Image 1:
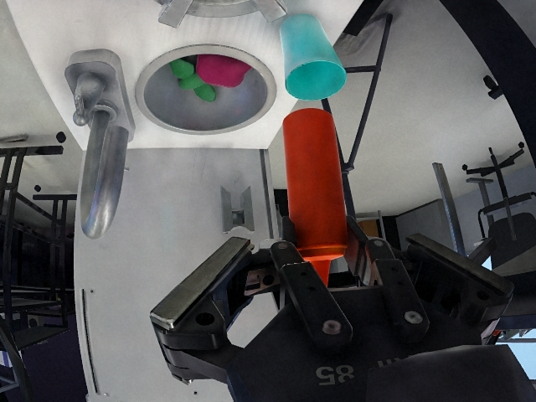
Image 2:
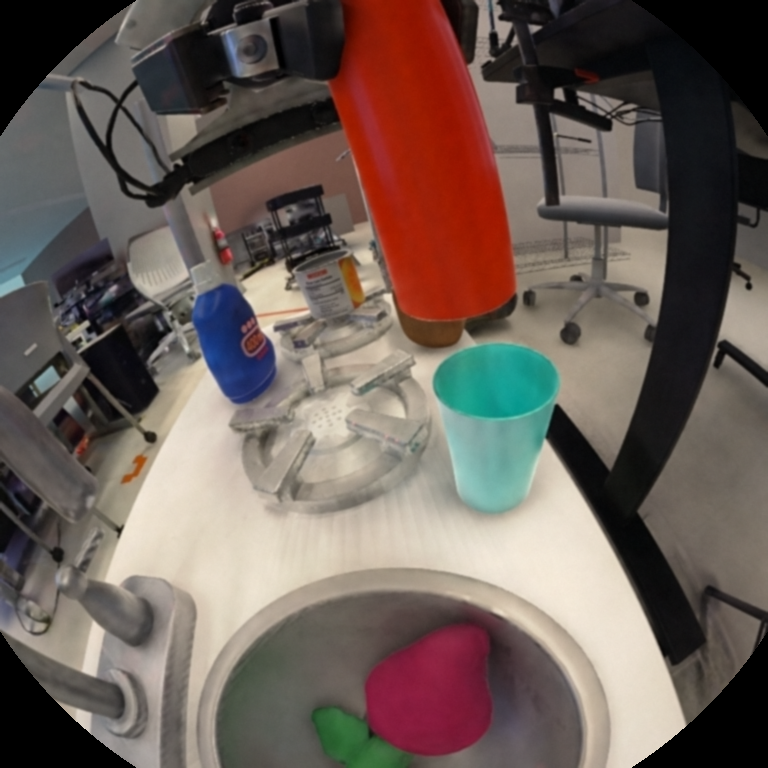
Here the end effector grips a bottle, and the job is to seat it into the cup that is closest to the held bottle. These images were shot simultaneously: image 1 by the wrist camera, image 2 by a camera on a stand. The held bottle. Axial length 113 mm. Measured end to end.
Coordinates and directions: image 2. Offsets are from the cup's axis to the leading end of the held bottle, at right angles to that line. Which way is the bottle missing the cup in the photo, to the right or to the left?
It's missing it to the left.

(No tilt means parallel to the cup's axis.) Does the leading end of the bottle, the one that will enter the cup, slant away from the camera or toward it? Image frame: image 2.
away

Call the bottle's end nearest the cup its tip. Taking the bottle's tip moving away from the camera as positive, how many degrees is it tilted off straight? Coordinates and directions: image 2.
3°

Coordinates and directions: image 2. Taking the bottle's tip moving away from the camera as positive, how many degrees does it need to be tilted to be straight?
-3°

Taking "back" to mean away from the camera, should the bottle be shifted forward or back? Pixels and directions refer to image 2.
back

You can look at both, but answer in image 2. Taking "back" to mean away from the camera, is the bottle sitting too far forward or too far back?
too far forward

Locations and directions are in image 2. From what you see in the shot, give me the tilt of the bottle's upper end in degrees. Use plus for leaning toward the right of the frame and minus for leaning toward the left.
-3°
